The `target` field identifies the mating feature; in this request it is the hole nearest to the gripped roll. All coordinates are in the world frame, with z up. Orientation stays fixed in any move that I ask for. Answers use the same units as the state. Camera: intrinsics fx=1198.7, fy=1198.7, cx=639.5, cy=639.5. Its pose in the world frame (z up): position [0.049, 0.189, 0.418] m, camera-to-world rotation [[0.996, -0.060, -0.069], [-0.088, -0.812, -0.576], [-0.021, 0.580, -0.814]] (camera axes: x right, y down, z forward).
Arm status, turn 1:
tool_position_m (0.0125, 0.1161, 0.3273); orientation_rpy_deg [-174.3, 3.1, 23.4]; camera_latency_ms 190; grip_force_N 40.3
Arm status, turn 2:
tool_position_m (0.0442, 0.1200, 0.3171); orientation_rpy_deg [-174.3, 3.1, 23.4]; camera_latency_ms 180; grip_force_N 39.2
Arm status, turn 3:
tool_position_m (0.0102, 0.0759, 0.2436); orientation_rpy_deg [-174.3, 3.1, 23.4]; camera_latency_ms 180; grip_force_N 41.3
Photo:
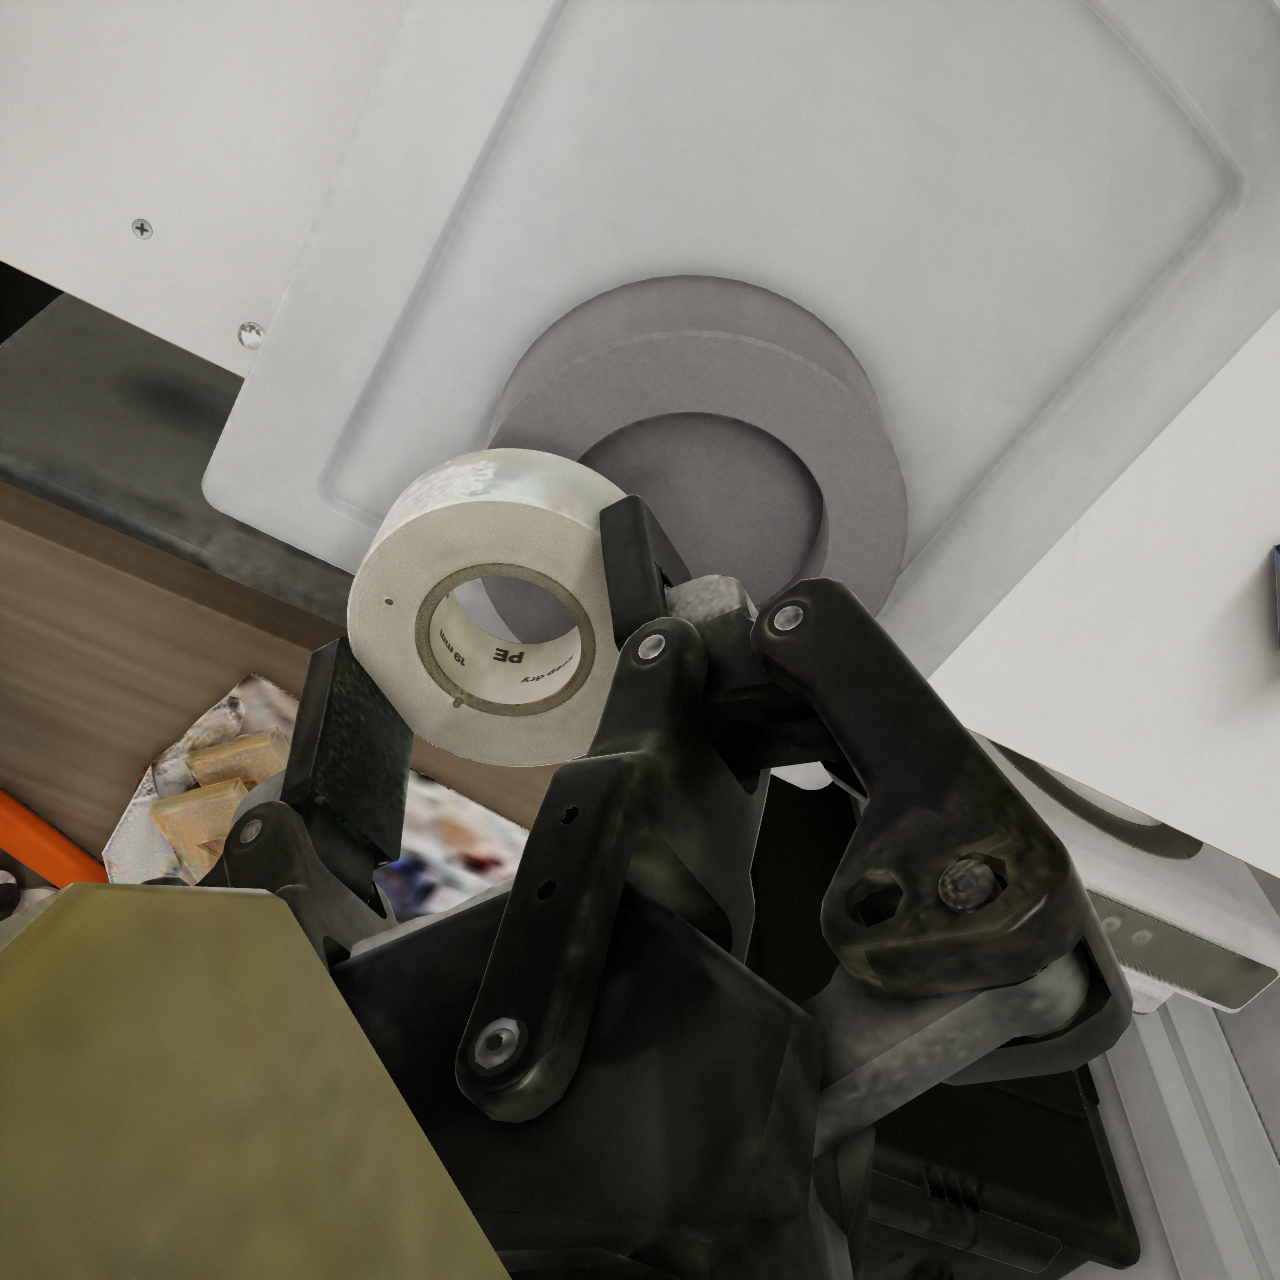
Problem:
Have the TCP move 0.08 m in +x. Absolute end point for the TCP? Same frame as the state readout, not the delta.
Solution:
(0.0902, 0.0759, 0.2436)

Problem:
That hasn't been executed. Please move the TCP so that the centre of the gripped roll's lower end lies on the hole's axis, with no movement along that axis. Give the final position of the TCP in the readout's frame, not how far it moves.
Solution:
(0.0405, 0.0650, 0.2436)

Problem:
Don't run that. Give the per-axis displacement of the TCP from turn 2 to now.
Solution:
(-0.0340, -0.0441, -0.0735)

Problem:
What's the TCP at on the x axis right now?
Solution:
0.0102

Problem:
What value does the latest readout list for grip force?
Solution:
41.3 N
